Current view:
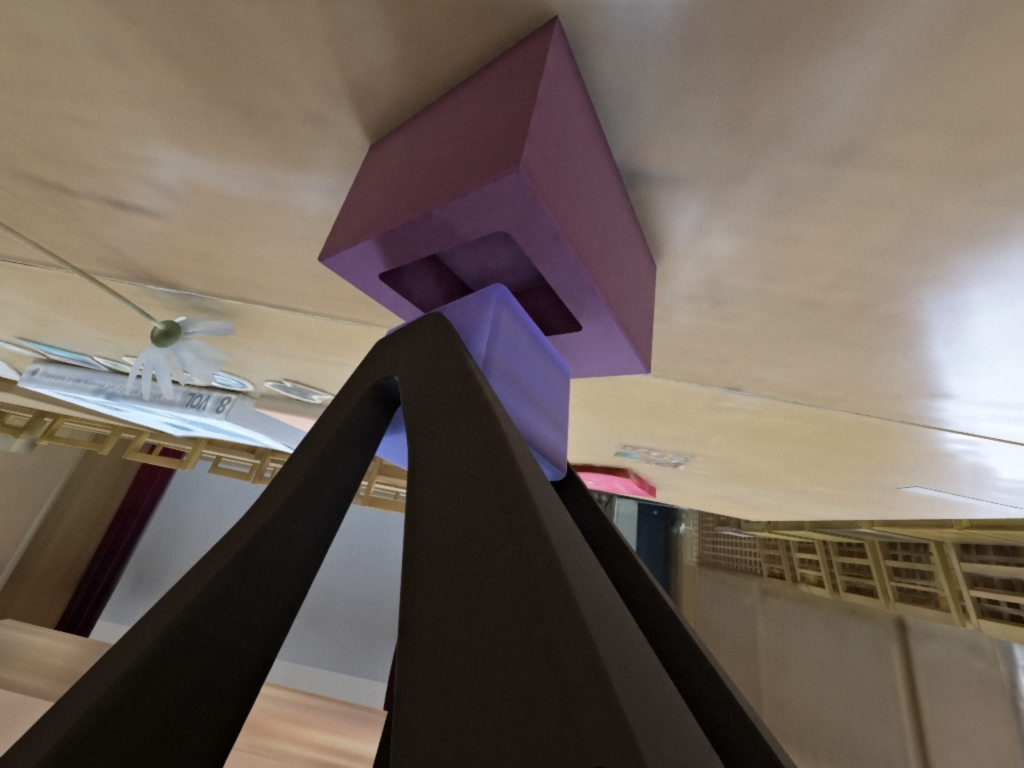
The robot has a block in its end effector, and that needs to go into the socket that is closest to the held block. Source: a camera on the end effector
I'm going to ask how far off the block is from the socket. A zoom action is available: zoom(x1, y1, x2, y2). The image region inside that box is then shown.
zoom(270, 90, 700, 520)
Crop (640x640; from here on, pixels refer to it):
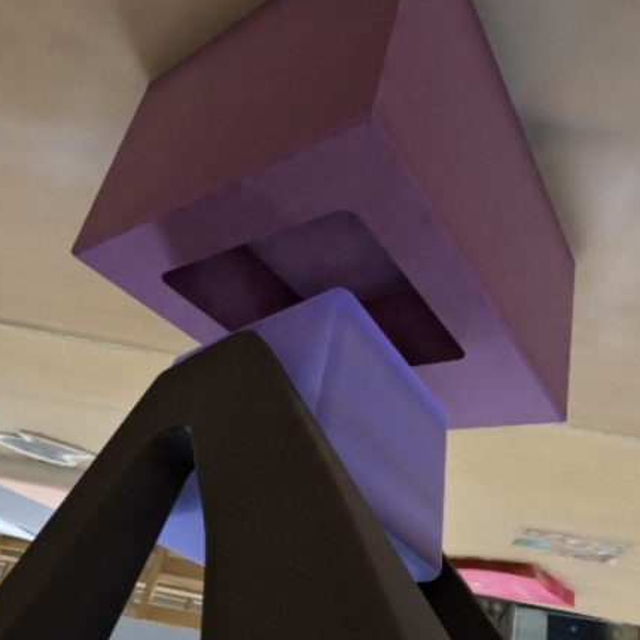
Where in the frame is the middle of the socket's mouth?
(316, 318)
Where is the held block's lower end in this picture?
(314, 383)
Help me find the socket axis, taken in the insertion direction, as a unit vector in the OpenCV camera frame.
[0.19, -0.92, 0.35]
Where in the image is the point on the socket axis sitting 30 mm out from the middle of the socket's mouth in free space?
(265, 521)
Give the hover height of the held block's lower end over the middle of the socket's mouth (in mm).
8.1 mm
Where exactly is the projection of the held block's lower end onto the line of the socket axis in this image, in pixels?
(304, 367)
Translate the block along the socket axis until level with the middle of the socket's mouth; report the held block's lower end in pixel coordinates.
(326, 336)
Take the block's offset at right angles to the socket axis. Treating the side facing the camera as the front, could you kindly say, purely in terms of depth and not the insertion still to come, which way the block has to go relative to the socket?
Toward the front
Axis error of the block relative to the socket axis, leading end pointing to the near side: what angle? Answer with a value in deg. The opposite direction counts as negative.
-13
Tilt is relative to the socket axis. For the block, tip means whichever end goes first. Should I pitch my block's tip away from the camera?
No.
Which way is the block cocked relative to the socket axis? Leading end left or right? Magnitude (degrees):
left, 1°
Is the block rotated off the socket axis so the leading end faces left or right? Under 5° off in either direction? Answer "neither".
neither
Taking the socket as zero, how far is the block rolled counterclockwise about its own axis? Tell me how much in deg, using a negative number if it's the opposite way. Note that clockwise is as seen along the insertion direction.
1
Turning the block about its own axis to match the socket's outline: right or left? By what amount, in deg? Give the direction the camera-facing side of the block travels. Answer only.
right, 1°
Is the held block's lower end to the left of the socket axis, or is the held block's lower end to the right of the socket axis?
right
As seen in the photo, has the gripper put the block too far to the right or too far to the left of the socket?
It has put it too far to the right.
